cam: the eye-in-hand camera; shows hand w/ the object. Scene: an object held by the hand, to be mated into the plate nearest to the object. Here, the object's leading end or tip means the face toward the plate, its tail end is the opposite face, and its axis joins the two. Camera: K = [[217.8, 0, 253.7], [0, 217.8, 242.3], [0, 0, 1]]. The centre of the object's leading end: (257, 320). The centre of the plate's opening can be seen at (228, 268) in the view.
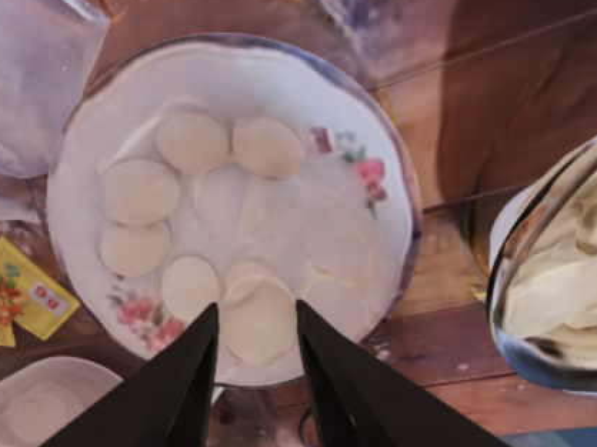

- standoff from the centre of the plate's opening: 29.0 mm
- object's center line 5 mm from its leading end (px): (257, 328)

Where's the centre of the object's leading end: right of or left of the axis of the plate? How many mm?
right, 22.5 mm
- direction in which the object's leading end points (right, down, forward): [0.06, -0.46, 0.89]

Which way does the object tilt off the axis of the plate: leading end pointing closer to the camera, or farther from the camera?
closer

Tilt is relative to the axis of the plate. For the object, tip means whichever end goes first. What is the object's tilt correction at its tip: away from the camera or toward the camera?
The tip needs 7.3° away from the camera.
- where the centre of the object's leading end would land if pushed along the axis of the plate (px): (259, 290)
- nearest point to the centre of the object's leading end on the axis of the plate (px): (218, 294)

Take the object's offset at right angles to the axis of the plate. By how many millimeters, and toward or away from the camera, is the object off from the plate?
11.0 mm away from the camera.

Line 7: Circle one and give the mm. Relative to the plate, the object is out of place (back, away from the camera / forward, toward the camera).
Back, away from the camera, 11.0 mm
